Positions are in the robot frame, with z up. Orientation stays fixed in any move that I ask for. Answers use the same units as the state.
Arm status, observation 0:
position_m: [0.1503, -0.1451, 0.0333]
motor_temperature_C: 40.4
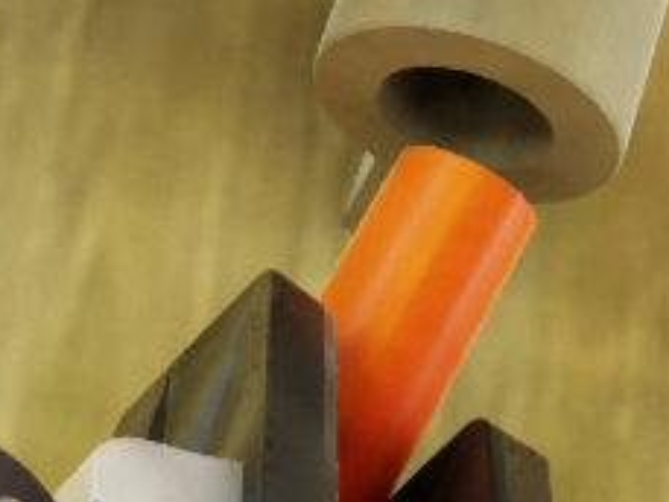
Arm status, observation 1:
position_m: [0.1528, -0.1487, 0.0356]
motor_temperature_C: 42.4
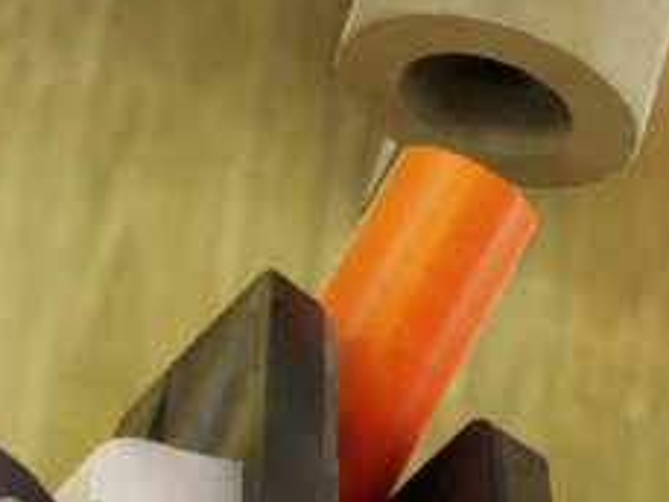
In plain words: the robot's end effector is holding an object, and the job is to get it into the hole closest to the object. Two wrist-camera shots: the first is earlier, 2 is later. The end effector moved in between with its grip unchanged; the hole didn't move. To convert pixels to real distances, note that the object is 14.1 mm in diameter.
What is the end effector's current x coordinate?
0.1528 m

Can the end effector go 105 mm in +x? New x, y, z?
[0.2578, -0.1487, 0.0356]

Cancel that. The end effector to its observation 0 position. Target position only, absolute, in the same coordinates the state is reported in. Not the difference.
[0.1503, -0.1451, 0.0333]
